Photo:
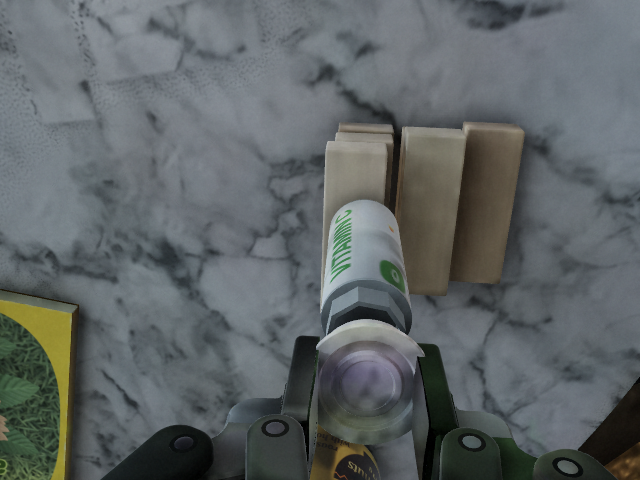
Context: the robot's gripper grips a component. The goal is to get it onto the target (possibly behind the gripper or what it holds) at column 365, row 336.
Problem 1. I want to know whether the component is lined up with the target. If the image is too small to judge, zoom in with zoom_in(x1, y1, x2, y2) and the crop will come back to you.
zoom_in(300, 250, 470, 420)
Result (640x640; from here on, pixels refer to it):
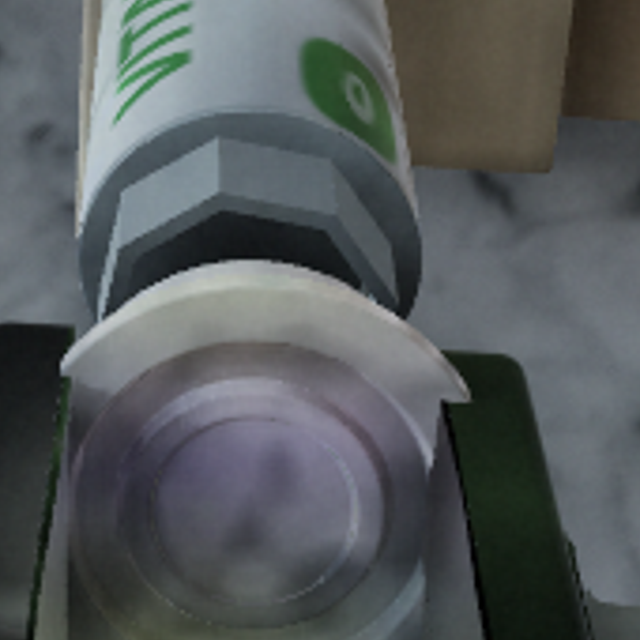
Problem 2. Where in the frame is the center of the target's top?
(245, 325)
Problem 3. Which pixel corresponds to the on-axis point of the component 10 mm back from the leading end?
(252, 495)
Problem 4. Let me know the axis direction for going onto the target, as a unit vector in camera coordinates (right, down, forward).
[0.05, -0.39, 0.92]
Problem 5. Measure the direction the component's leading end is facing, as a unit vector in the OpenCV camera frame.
[0.05, -0.25, 0.97]
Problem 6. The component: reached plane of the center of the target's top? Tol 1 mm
no
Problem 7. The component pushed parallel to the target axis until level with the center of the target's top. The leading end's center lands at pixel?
(248, 381)
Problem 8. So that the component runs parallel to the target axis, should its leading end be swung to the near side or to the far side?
near side
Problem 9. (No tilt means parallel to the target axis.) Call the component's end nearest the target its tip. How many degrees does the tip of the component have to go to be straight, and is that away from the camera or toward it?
9°, toward the camera
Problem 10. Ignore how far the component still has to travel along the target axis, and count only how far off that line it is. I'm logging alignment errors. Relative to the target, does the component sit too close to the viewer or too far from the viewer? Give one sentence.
It sits too far from the viewer.
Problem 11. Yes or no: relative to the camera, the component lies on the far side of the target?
Yes
